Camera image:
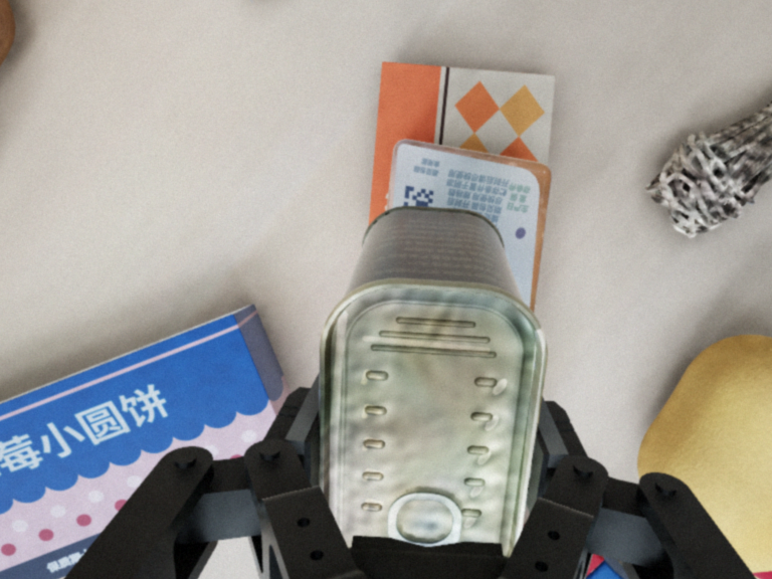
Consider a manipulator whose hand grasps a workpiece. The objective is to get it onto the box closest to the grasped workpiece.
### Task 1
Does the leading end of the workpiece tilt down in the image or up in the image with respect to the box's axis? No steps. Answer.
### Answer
Up

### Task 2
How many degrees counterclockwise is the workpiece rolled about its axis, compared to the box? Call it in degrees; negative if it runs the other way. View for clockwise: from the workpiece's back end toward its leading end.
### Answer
+1
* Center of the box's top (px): (448, 300)
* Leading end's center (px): (427, 328)
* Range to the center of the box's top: 33.2 cm
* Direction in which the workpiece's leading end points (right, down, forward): [0.01, -0.36, 0.93]

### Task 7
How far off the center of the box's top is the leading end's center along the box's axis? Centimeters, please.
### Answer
Can't tell exactly when looking along the axis: about 7.60 to 11.00 cm. A side view would settle it.
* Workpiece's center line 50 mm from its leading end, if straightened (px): (428, 356)
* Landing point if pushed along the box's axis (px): (426, 300)
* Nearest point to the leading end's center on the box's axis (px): (457, 328)
